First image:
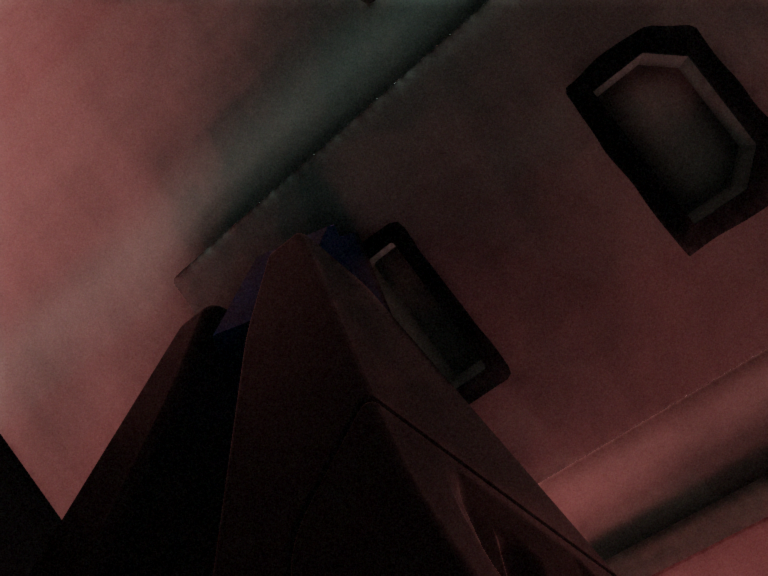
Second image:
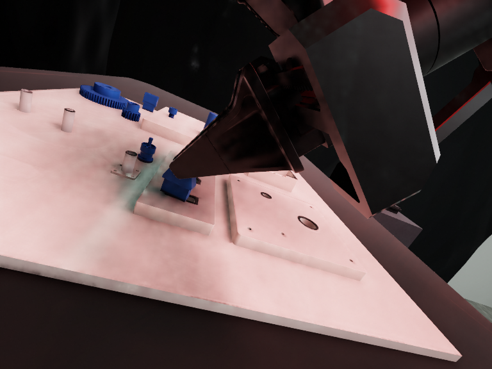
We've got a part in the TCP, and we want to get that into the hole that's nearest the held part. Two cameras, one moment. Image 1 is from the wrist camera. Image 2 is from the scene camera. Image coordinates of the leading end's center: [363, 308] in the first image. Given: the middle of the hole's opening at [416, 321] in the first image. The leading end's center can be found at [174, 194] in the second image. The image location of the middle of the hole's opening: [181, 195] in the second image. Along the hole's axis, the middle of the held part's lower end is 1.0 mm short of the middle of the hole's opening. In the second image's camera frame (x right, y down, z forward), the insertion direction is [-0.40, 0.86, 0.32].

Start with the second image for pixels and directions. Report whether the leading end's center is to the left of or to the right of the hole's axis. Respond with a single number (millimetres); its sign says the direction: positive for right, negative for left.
-5.2
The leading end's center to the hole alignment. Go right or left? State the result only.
right
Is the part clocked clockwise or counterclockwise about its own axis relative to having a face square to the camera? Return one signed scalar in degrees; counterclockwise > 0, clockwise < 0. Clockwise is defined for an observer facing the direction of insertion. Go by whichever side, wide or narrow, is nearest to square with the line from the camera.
-15
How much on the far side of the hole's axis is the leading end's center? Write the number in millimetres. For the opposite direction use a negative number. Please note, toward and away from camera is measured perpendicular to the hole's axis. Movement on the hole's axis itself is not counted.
-4.3
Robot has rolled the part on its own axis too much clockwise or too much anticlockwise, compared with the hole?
clockwise
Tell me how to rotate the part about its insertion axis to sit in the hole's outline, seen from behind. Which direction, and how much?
Counterclockwise, 15 degrees
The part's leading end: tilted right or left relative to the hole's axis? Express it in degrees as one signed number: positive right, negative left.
-1
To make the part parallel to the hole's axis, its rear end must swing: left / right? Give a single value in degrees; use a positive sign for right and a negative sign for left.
-1
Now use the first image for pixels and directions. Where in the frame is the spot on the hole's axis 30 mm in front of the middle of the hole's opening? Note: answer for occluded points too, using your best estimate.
[329, 396]
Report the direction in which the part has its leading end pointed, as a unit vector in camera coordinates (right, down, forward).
[0.27, -0.18, 0.94]
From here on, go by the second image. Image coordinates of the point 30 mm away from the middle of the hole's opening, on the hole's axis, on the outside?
[195, 158]
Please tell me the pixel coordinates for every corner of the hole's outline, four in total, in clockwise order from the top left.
[169, 189], [195, 197], [194, 202], [167, 193]
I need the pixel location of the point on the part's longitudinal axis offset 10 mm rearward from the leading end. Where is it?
[178, 182]
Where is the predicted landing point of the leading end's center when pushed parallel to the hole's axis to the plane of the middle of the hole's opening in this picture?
[173, 196]
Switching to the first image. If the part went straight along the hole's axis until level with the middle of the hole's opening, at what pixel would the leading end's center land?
[365, 306]
